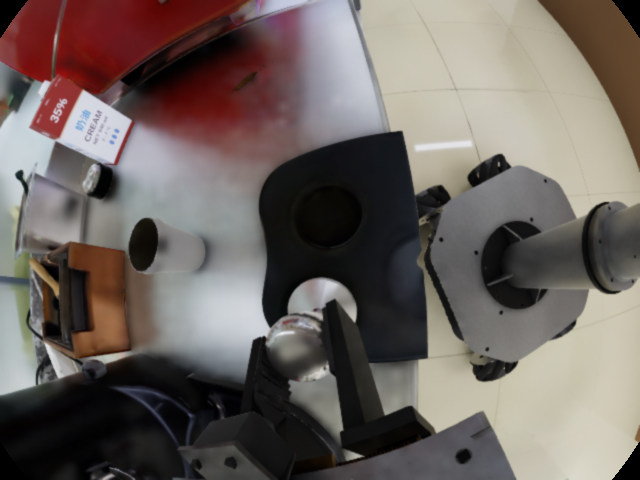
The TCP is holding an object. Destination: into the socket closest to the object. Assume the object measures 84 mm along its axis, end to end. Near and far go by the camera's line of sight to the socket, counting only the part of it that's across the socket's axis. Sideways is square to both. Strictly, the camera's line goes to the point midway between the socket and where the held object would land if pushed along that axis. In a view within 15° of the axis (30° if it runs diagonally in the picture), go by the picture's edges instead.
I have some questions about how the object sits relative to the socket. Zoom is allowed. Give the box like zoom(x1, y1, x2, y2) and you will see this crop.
zoom(230, 200, 410, 380)
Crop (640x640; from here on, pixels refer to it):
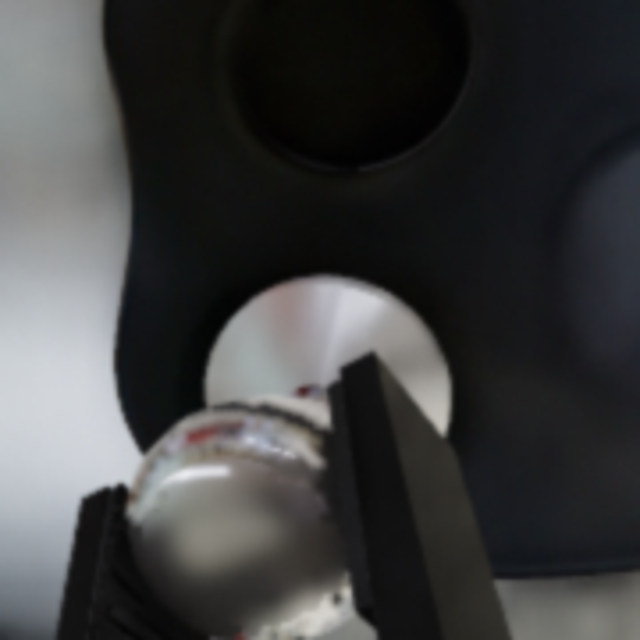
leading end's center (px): x=328, y=394
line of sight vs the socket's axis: 19°
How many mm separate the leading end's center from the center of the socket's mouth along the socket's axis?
Hard to tell from this far: about 0 to 13 mm. A closer look would help.
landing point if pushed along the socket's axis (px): x=337, y=390
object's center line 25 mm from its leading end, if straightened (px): x=297, y=406
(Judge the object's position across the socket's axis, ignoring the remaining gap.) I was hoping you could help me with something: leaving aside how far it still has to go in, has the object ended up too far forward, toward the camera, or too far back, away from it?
forward
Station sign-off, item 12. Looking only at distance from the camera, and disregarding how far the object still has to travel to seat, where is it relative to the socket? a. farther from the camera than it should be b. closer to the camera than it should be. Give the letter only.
b
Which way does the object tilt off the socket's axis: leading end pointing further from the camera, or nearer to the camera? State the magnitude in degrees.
1° further
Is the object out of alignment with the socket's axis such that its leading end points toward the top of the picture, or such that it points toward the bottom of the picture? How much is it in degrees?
13° up
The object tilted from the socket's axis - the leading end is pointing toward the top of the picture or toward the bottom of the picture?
up
